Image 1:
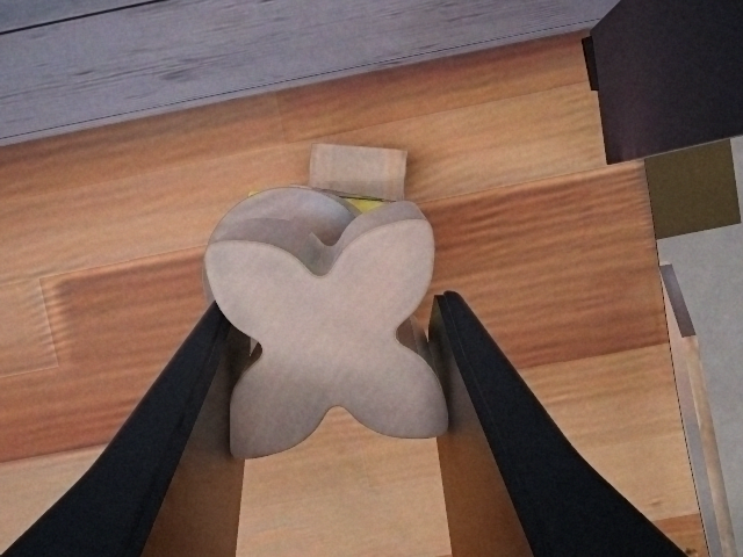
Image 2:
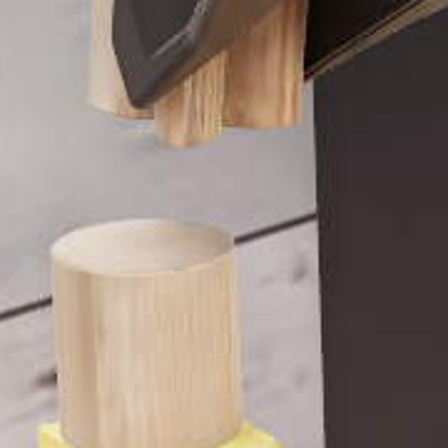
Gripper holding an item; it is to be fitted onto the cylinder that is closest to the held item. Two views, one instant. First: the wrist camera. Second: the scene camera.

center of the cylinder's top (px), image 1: (289, 275)
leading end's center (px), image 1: (336, 298)
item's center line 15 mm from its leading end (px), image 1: (332, 322)
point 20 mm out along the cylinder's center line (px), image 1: (267, 287)
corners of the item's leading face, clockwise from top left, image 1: (233, 220), (417, 198), (436, 373), (258, 393)
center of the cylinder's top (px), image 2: (142, 245)
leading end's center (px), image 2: (193, 115)
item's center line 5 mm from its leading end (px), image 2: (195, 83)
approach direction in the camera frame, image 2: [0.04, 0.95, 0.32]
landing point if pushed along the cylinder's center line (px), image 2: (198, 236)
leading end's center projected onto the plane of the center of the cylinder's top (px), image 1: (347, 285)

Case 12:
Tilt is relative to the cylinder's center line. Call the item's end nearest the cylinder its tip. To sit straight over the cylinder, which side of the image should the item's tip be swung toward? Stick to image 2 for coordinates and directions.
Right

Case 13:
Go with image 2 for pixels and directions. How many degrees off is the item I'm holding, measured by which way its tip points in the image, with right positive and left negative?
-5°

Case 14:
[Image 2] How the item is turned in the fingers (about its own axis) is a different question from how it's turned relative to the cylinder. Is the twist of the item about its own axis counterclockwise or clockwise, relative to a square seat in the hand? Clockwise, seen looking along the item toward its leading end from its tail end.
counterclockwise

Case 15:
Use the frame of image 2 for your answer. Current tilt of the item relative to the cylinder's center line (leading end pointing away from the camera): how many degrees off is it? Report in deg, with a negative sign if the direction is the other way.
3

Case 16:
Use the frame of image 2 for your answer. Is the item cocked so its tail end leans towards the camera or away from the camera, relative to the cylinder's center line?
towards

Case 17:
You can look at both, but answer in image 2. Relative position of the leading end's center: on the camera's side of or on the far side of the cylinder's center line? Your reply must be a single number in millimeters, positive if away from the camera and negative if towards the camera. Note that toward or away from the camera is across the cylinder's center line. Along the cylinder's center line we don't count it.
3.6

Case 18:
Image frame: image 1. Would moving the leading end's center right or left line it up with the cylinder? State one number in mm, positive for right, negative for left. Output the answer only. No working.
-9.2

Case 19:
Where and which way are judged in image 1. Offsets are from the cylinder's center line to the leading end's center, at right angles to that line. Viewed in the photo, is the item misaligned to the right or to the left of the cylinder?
Right
